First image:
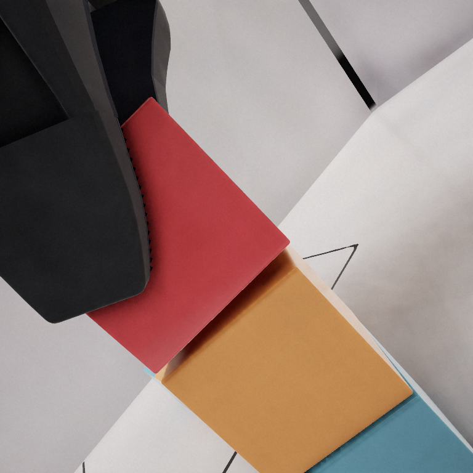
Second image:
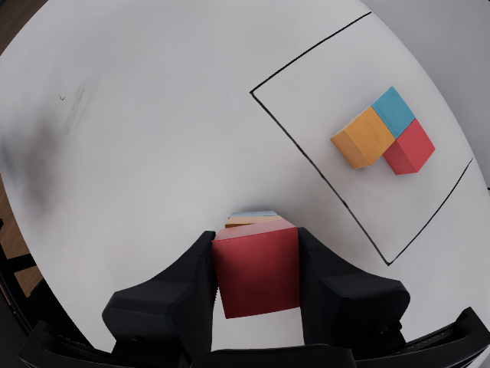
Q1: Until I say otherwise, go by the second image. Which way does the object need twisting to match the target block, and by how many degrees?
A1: Clockwise, 7.9°
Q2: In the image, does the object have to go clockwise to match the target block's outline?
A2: Yes.
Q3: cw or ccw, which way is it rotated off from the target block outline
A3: ccw
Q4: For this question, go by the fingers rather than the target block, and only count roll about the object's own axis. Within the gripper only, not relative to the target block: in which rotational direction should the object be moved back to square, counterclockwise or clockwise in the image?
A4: Clockwise
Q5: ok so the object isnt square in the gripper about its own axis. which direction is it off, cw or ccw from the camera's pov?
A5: ccw
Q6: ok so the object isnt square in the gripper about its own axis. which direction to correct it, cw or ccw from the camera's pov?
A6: cw
